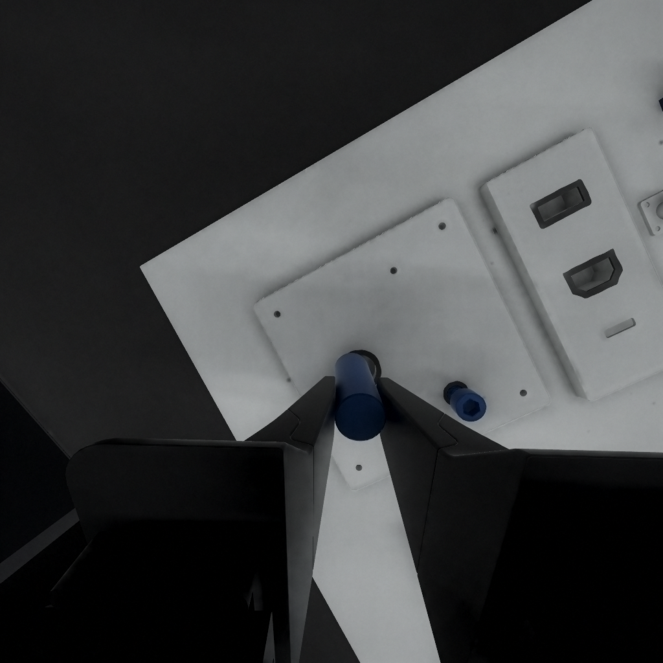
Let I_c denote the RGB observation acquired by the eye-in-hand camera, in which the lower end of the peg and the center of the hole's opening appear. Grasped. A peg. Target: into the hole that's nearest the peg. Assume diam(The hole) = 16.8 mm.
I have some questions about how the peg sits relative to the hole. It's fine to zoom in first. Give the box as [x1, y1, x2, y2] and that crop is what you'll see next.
[310, 320, 420, 430]
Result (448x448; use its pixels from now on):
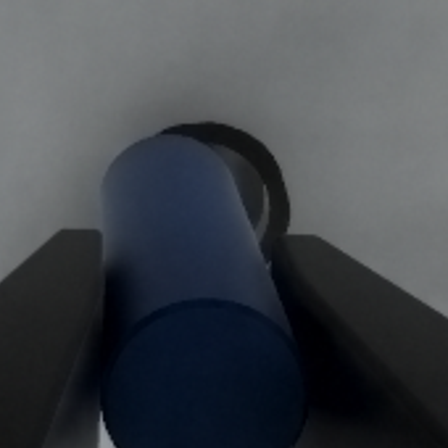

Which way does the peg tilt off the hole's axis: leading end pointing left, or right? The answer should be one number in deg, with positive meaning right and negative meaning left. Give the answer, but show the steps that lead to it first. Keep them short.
Leading end at [167, 199]
30 mm back along its center line: [186, 297]
If it were straight, that would be at [168, 272]
The difference has a component of 18.4 px right
At about 10.78 px/mm, that's 18.4 / 10.78 = 1.7 mm
Its tail end leans asin(1.7 / 30) = 3° that way, so its leading end points left
So: -3

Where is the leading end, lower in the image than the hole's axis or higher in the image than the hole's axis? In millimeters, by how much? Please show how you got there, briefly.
Leading end at [167, 199], hole at [200, 210]
Gap along the axis ≈ 6.7 mm
Pushed straight in, it lands at [167, 187]
Its miss has a component of 22.6 px up in the image
Scale that way ≈ 7.92 px/mm
Offset = 22.6 / 7.92 = 2.9 mm
So: higher, 2.9 mm

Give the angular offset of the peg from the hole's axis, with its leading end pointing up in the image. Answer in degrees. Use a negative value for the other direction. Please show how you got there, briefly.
Leading end at [167, 199]
30 mm back along its center line: [186, 297]
If it were straight, that would be at [168, 272]
The difference has a component of 24.7 px down in the image
At about 10.49 px/mm, that's 24.7 / 10.49 = 2.4 mm
Its tail end leans asin(2.4 / 30) = 5° that way, so its leading end points up in the image
So: 5
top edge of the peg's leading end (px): [168, 133]
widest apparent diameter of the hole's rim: 139 px
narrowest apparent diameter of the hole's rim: 134 px
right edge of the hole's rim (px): [270, 211]
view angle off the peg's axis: 18°
